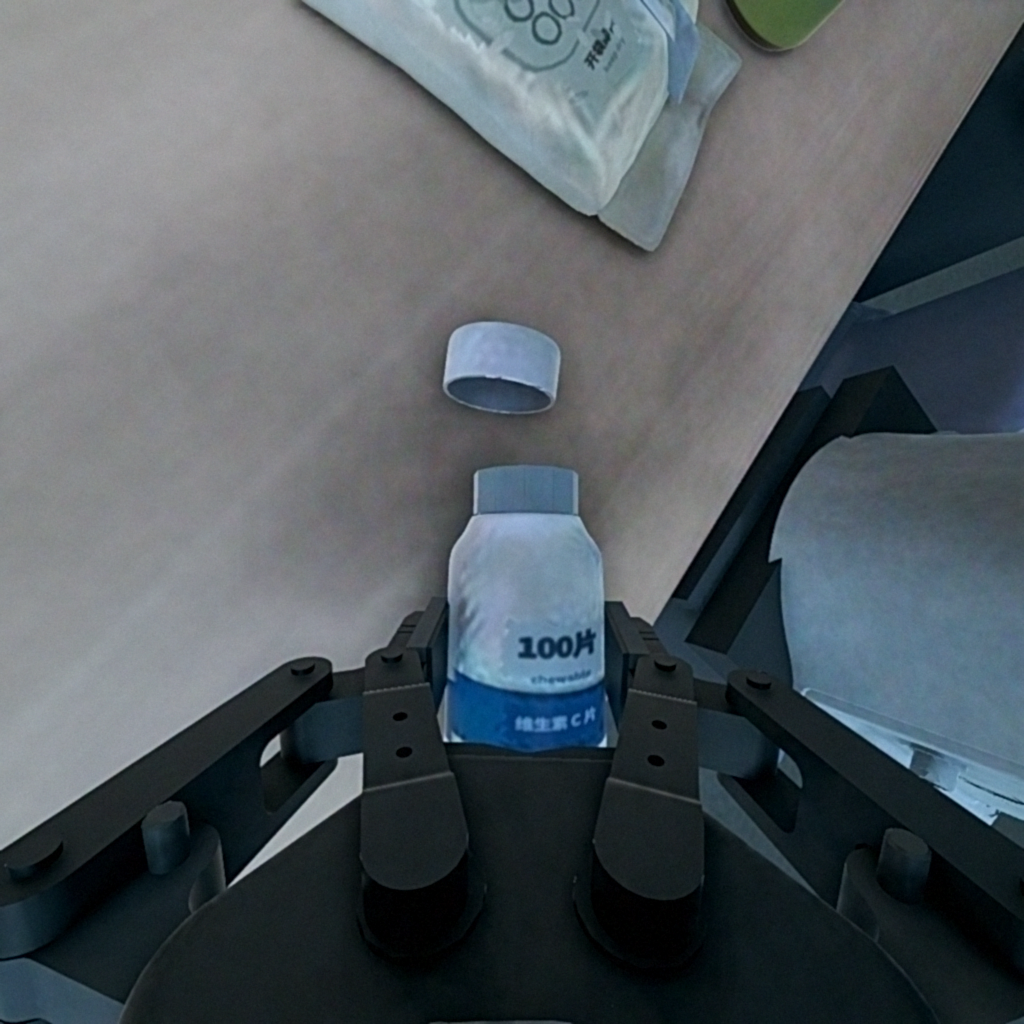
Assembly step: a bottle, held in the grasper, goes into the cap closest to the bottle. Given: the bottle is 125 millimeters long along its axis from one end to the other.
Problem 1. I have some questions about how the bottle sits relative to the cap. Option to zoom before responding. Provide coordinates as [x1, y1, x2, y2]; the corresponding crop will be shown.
[230, 210, 780, 760]
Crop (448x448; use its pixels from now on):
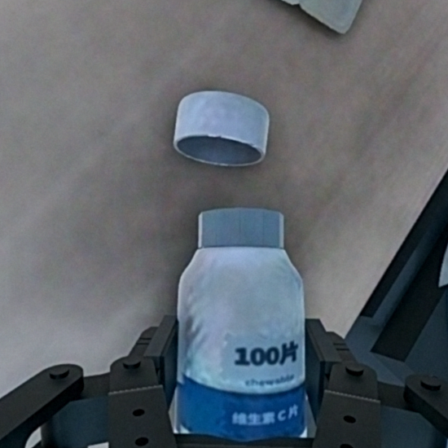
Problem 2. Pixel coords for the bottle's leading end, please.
[240, 215]
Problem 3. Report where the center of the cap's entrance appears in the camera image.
[219, 151]
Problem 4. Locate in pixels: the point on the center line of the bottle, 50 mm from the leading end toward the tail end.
[240, 343]
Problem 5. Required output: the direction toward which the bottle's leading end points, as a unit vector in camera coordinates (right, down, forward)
[0.01, -1.00, 0.09]
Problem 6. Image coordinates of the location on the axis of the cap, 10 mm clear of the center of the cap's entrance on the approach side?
[215, 175]
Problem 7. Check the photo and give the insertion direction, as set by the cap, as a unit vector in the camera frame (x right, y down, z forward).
[0.12, -0.99, 0.07]
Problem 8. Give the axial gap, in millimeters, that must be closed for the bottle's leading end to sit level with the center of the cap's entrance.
25.3 mm
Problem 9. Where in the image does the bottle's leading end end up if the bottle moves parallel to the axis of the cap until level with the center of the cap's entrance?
[248, 153]
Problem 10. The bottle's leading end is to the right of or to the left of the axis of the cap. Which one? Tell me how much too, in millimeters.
right, 12.0 mm
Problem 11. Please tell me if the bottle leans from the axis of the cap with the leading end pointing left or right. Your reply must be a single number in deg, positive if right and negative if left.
-7
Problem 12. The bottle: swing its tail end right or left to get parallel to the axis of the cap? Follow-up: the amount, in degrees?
left, 7 degrees
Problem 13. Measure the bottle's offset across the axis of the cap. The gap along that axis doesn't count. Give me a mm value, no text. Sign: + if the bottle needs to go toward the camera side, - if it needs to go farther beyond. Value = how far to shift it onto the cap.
-2.6
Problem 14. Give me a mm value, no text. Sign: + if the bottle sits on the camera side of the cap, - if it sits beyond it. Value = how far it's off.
2.6
